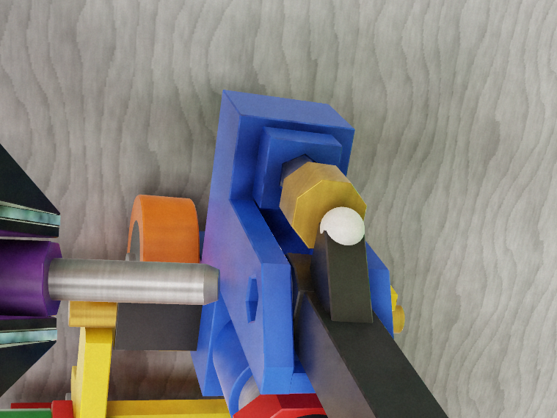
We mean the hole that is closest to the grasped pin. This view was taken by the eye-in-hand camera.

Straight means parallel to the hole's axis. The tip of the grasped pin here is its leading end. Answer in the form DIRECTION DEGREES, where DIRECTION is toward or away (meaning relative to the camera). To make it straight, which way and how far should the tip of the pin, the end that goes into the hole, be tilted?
away 16
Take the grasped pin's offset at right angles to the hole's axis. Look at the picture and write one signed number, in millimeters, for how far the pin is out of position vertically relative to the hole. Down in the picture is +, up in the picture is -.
-2.5 mm
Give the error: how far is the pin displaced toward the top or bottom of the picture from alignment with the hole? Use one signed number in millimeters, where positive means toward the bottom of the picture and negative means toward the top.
-2.5 mm
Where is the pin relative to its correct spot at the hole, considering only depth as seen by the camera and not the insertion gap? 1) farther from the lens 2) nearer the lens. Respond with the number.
1
